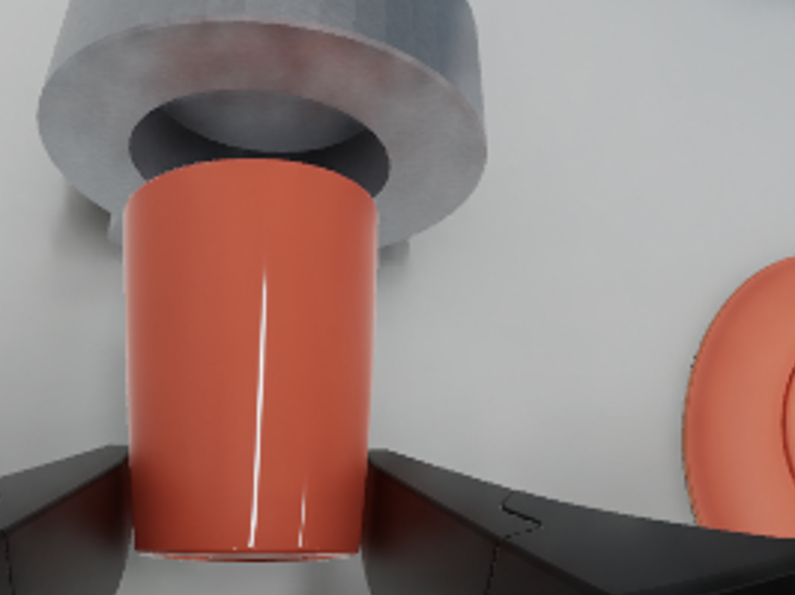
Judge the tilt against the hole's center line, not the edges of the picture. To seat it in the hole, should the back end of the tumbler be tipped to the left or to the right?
left
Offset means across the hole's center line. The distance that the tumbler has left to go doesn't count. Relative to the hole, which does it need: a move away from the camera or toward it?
away
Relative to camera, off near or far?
Near
